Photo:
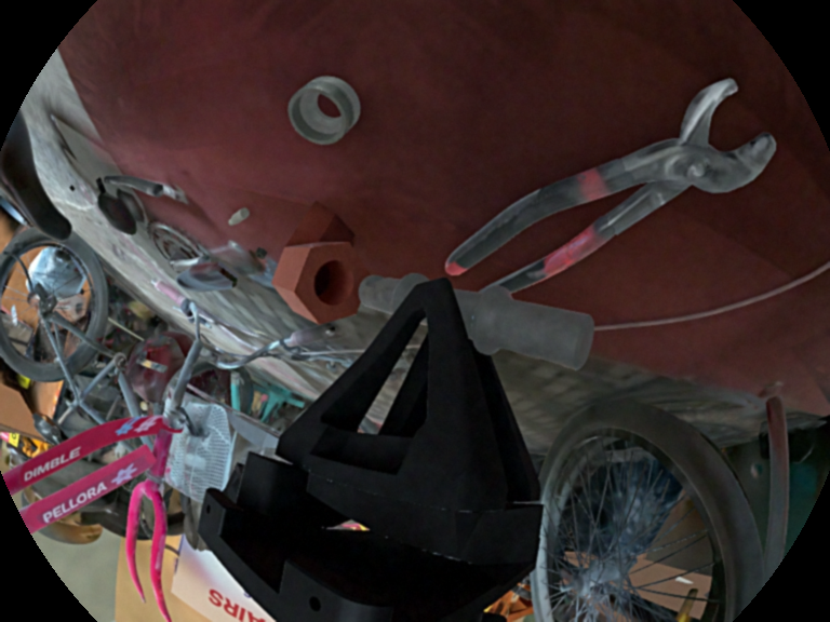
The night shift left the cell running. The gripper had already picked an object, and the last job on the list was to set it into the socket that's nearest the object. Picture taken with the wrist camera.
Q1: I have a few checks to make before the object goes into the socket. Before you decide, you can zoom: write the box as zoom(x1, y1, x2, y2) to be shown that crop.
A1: zoom(280, 170, 500, 390)
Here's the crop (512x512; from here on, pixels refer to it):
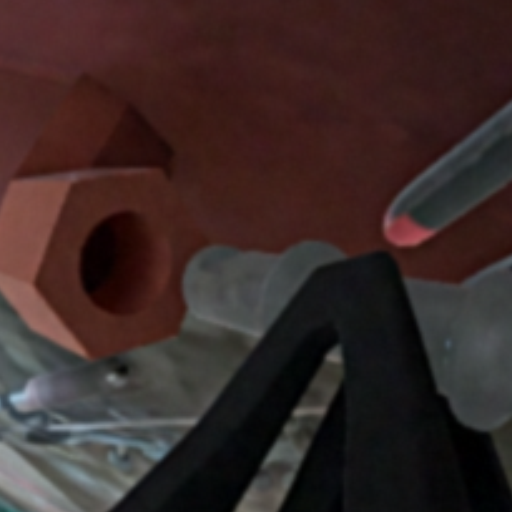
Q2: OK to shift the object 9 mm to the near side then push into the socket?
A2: Yes. It's already straight, so go ahead.
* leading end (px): x=211, y=282
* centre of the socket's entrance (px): x=126, y=263
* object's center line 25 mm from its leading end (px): x=286, y=300
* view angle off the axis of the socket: 28°
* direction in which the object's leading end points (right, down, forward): [-0.68, -0.18, 0.71]
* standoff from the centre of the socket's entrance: 22 mm
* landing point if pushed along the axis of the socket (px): x=160, y=270
